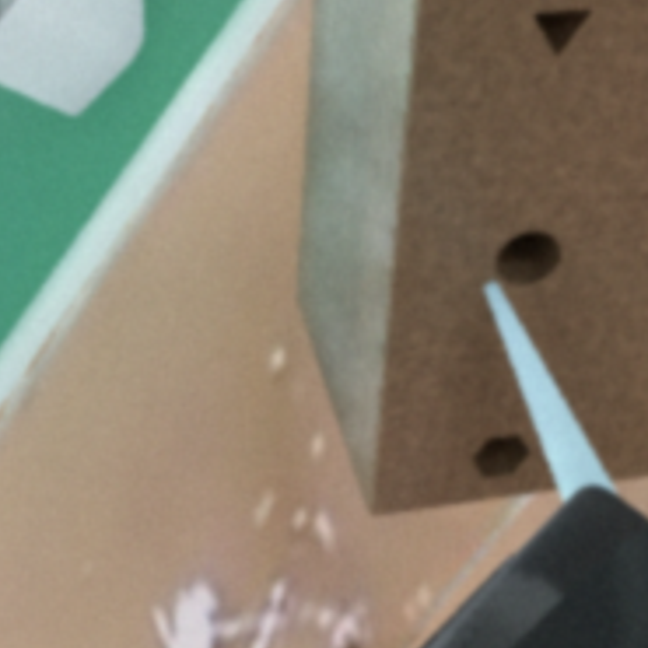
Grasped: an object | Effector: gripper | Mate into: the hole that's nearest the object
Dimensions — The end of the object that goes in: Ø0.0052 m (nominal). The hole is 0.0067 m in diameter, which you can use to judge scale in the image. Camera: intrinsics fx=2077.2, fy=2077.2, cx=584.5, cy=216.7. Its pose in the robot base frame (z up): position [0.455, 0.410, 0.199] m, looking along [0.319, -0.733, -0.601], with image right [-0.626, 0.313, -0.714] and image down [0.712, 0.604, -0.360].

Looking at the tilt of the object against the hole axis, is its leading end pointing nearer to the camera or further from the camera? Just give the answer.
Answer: nearer
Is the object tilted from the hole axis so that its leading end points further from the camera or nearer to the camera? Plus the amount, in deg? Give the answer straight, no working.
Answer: nearer, 5°
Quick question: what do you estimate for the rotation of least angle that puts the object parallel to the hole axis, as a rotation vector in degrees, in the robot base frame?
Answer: [5, 0, 2]
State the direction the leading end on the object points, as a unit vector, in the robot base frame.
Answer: [-0.04, -1.00, 0.08]
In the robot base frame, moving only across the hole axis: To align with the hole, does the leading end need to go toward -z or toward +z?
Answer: -z
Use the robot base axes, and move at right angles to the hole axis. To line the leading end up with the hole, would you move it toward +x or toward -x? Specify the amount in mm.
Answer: -x, 4.0 mm
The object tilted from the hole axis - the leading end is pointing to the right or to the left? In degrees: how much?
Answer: left, 1°
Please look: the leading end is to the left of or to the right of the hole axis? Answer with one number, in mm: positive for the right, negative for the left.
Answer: -4.4
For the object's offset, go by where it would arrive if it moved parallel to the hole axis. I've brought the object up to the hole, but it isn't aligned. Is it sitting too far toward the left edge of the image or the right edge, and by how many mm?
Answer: The left edge, 4.4 mm
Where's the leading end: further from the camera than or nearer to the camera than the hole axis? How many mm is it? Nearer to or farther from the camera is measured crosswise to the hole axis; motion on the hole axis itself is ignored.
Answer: further, 0.4 mm
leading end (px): [491, 286]
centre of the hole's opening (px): [528, 258]
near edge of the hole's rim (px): [518, 235]
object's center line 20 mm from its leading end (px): [560, 436]
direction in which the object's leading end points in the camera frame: [-0.35, -0.66, 0.67]
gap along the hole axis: 1.1 mm
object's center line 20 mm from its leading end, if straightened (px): [553, 425]
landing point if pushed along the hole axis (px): [488, 280]
